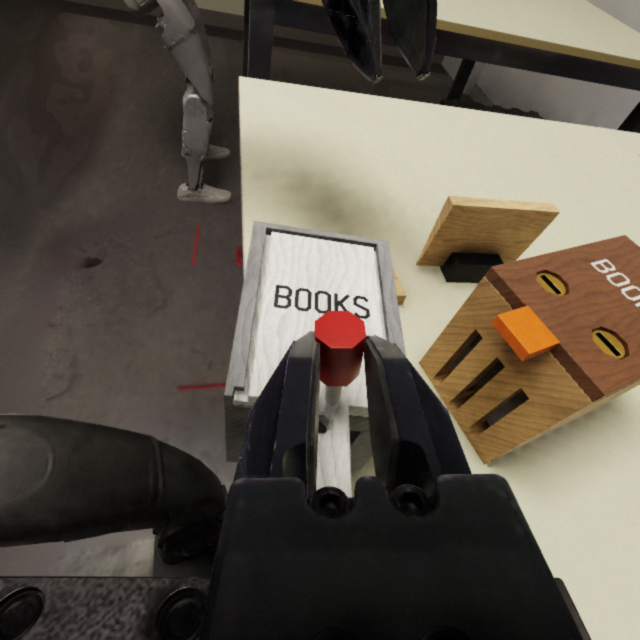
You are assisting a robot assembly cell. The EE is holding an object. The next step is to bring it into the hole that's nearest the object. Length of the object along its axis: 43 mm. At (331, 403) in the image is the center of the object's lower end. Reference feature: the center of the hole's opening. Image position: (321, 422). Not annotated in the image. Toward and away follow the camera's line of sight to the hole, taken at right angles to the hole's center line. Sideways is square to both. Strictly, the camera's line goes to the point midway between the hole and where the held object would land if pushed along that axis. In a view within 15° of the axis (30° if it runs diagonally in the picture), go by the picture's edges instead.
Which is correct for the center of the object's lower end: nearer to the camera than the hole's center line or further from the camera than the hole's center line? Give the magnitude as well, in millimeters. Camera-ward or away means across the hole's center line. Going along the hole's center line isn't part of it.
further, 7.6 mm
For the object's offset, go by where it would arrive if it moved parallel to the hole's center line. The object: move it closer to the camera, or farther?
Closer
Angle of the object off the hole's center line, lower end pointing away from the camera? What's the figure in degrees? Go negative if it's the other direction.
-1
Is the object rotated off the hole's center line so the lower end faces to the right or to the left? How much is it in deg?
right, 10 degrees
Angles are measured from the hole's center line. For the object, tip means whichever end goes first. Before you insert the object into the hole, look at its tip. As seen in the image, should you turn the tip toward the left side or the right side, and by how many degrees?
The left side, 10 degrees
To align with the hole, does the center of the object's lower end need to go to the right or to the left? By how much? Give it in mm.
left, 0.4 mm
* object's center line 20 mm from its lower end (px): (335, 373)
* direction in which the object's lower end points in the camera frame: [-0.03, 0.68, 0.73]
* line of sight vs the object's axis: 31 degrees
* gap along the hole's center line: 3.2 mm
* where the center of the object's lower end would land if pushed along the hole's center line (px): (330, 406)
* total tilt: 10 degrees
